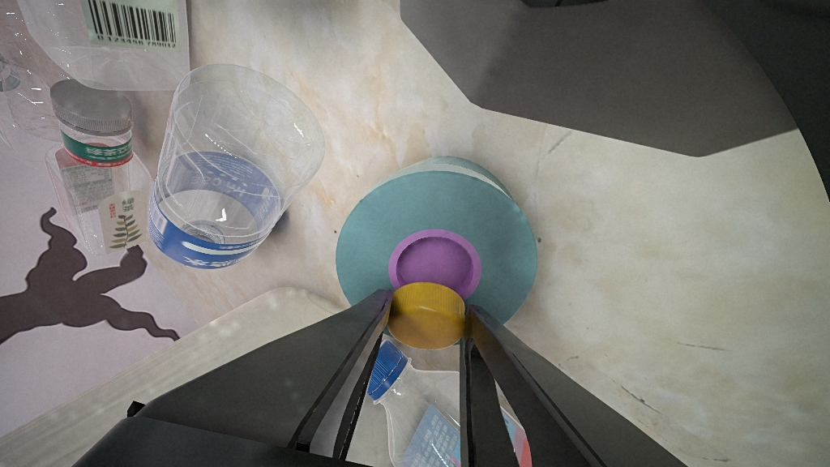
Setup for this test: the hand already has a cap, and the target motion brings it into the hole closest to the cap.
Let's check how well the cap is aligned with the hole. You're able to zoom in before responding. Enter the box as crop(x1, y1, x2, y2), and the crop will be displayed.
crop(330, 200, 510, 380)
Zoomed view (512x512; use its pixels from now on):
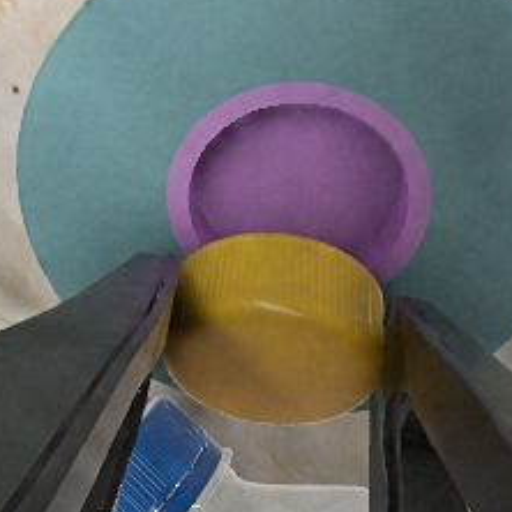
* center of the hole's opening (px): [297, 203]
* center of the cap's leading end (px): [276, 301]
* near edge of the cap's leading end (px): [272, 231]
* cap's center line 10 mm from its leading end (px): [270, 365]
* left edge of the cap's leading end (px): [171, 295]
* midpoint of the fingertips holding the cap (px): [276, 323]
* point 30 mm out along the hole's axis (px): [301, 352]
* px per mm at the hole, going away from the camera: 6.2
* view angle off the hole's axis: 31°
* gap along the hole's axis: 5.2 mm
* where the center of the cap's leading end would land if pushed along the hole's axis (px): [276, 279]
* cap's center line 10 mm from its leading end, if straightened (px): [275, 351]

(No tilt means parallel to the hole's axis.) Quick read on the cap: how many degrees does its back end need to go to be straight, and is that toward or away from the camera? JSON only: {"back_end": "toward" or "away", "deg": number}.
{"back_end": "toward", "deg": 16}

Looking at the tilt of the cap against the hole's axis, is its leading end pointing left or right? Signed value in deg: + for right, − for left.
+3

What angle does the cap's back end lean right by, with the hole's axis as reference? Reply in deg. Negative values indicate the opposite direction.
-3

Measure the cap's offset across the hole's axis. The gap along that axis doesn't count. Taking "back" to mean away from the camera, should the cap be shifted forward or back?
forward
